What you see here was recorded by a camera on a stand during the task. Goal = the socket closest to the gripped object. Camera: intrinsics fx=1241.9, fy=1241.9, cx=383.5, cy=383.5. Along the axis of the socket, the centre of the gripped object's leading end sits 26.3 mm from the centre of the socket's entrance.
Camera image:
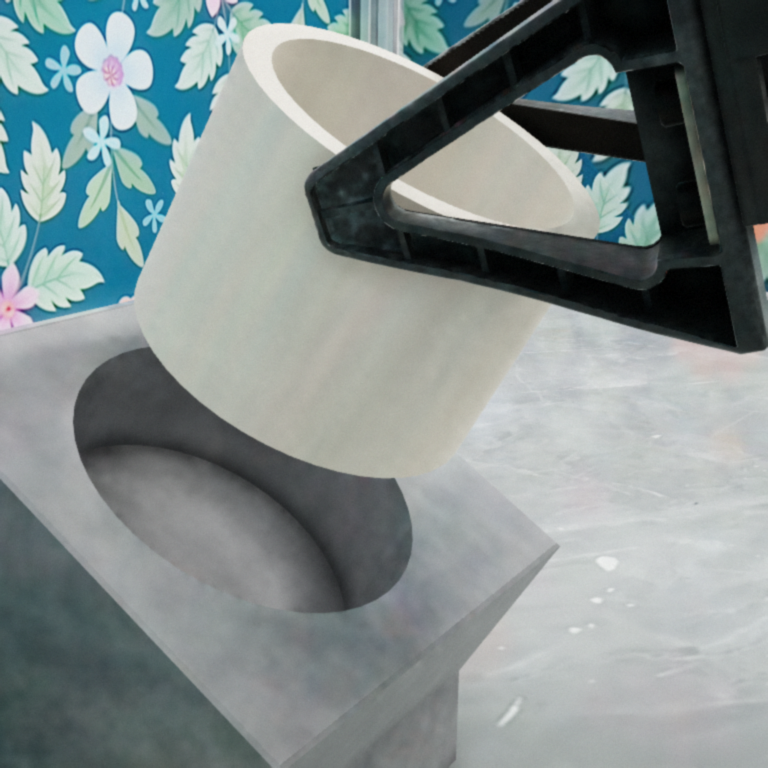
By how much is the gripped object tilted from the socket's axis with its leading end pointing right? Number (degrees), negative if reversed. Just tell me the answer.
2.2
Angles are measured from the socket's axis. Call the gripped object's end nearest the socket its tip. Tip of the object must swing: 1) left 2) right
1
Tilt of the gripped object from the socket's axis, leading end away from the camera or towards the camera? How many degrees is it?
0.9° towards
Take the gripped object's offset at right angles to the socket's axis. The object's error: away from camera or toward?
Away from the camera.
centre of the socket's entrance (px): [251, 468]
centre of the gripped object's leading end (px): [305, 353]
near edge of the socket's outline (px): [188, 574]
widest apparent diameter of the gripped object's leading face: 361 px
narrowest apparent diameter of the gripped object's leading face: 176 px
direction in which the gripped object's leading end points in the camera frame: [-0.45, 0.76, 0.47]
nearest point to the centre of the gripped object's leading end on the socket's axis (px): [303, 382]
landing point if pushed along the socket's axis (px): [255, 437]
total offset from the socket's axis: 11.6 mm
